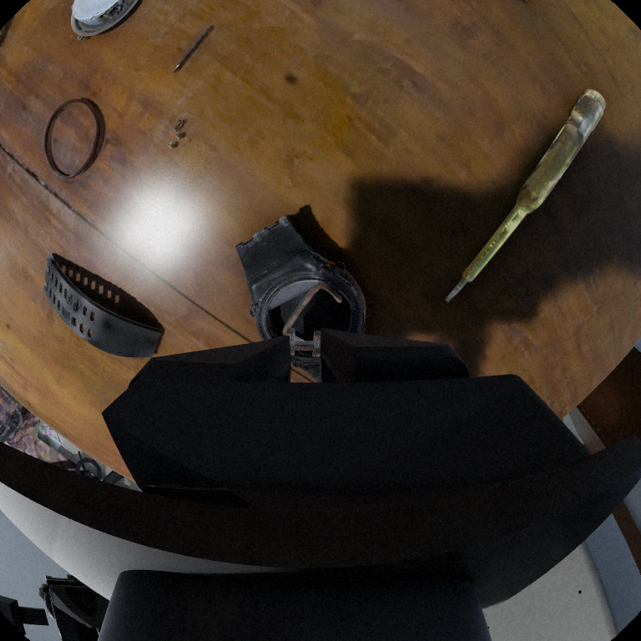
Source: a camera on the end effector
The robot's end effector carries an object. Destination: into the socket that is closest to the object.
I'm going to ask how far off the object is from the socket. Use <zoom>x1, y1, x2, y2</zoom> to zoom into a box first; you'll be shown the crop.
<zoom>190, 240, 370, 420</zoom>
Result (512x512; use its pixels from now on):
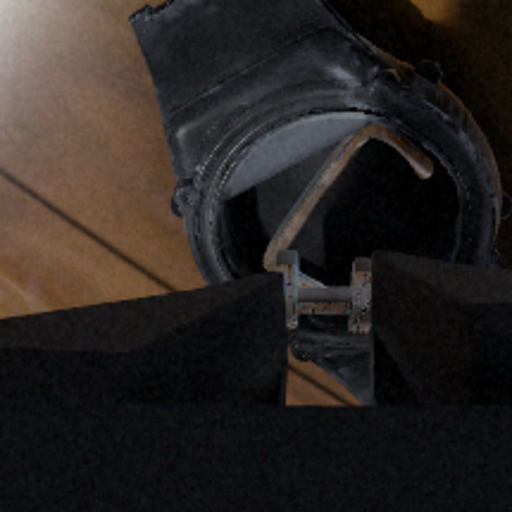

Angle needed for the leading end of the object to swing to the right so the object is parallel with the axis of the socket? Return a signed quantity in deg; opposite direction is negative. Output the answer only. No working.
0

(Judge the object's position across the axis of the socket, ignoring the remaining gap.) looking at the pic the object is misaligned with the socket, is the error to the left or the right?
to the left

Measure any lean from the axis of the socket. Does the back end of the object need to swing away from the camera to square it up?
No

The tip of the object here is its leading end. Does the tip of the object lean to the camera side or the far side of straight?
It leans to the camera side, by 7°.

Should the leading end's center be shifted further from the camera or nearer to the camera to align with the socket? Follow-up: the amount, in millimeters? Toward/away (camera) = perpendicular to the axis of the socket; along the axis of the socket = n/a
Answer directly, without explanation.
6.8 mm nearer

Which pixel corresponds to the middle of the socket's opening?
[340, 233]

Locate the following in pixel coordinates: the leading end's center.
[324, 286]

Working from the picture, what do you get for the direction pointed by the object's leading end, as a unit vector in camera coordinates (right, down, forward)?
[-0.03, -0.60, 0.80]

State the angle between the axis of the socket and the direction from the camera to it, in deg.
30

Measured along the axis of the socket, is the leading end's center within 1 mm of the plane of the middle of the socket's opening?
No

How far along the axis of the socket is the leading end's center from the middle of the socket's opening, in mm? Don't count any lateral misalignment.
3.7 mm

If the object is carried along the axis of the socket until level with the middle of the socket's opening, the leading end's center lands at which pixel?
[325, 272]

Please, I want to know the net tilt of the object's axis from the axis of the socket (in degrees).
7
